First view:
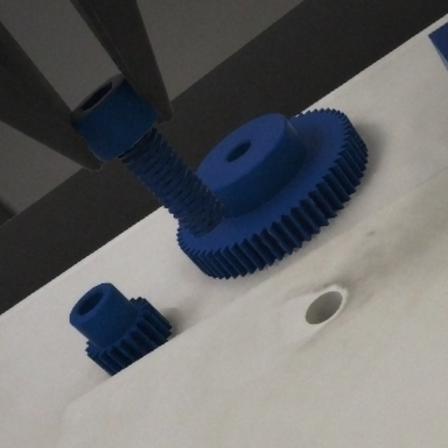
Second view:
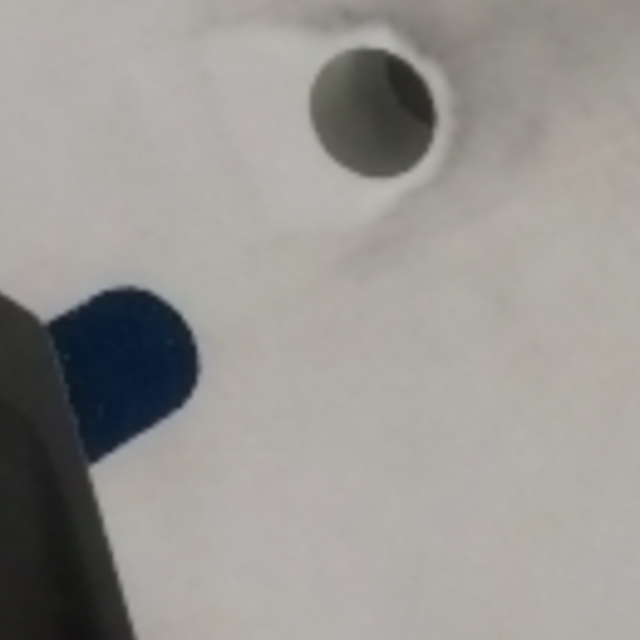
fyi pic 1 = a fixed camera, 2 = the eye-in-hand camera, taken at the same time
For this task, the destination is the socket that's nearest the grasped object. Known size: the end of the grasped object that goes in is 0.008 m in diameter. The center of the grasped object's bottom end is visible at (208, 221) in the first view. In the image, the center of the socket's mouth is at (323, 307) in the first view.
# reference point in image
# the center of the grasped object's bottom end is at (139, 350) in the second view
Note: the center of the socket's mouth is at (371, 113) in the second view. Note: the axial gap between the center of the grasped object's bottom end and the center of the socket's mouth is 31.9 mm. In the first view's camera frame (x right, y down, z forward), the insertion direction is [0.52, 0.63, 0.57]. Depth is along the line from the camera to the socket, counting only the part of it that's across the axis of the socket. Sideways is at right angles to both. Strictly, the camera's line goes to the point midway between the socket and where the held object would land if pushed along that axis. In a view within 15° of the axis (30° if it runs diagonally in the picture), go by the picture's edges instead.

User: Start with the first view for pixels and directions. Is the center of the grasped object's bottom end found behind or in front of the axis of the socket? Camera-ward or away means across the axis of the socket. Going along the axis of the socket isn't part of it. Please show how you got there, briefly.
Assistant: The first view: leading end at (208, 221), socket at (323, 307)
The second view: leading end at (139, 350), socket at (371, 113)
Let g be the gap along the axis, d the offset away from the first view's camera, and s the offset to the right in the first view
s ≈ -6.0 mm
In the first view it looks 24.7 mm out along the axis: 0.85 g + 0.53 d + 0.01 s = 24.7
In the second view it looks 5.0 mm across the axis (down is positive): -0.99 d - 0.16 s = 5.0
Solving: g = 31.7 mm, d = -4.1 mm
Answer: In front
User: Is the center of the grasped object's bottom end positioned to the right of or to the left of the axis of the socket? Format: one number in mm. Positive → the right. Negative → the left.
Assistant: -6.0
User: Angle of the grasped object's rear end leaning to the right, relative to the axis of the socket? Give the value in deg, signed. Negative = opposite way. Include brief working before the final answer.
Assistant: Leading end at (208, 221)
20 mm back along its center line: (130, 136)
If it were straight, that would be at (132, 135)
The difference has a component of 2.3 px to the left
At about 6.1 px/mm, that's 2.3 / 6.1 = 0.4 mm
Its rear end leans asin(0.4 / 20) = 1° that way, so its leading end points to the right
Answer: -1
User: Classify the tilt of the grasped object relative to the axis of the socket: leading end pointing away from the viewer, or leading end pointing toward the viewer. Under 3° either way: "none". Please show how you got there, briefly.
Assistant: If it were straight, the grasped object would be seen about 68° from end-on
It's seen about 69° from end-on
Its rear end leans 69 - 68 = 1° away from the viewer, so its leading end points toward the viewer
Answer: none
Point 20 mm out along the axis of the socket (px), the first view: (266, 239)
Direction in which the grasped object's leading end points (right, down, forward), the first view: [0.54, 0.63, 0.55]
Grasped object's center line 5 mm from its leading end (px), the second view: (98, 375)
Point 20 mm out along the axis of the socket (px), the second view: (246, 188)
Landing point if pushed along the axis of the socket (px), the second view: (351, 211)
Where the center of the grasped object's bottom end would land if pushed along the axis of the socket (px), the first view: (308, 334)
